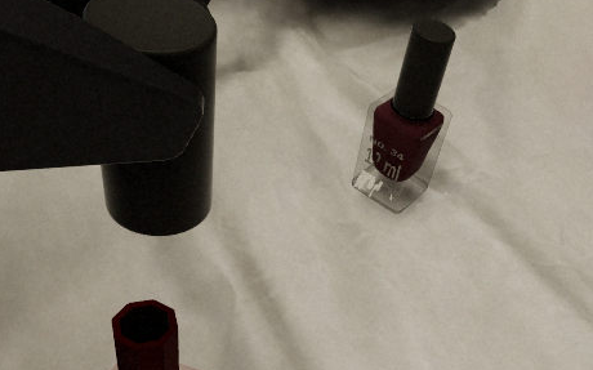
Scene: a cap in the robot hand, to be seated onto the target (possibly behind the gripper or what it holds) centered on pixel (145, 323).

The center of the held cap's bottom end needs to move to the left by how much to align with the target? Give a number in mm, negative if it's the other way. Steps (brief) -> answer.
Bottom at (160, 201), target at (145, 323)
Gap along the axis ≈ 33.1 mm
Pushed straight on, it lands at (165, 317)
Its miss has a component of 20.3 px to the right
Scale that way ≈ 5.34 px/mm
Offset = 20.3 / 5.34 = 3.8 mm
So: 3.8

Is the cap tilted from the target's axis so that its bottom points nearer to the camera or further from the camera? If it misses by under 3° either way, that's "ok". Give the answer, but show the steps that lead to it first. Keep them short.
If it were straight, the cap would be seen about 46° from end-on
It's seen about 46° from end-on
Its tail end leans 46 - 46 = 0°
So: ok

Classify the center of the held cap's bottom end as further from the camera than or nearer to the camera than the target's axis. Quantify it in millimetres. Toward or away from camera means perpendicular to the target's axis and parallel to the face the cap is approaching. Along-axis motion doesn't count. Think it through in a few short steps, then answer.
Bottom at (160, 201), target at (145, 323)
Gap along the axis ≈ 33.1 mm
Pushed straight on, it lands at (165, 317)
Its miss has a component of 4.3 px further from the camera
Scale that way ≈ 3.93 px/mm
Offset = 4.3 / 3.93 = 1.1 mm
So: Further, 1.1 mm

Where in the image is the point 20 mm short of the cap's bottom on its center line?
(155, 106)

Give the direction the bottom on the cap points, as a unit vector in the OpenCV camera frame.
[-0.26, 0.67, 0.70]

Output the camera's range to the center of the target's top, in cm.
14.8 cm

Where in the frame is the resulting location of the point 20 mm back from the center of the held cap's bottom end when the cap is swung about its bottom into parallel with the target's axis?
(156, 105)
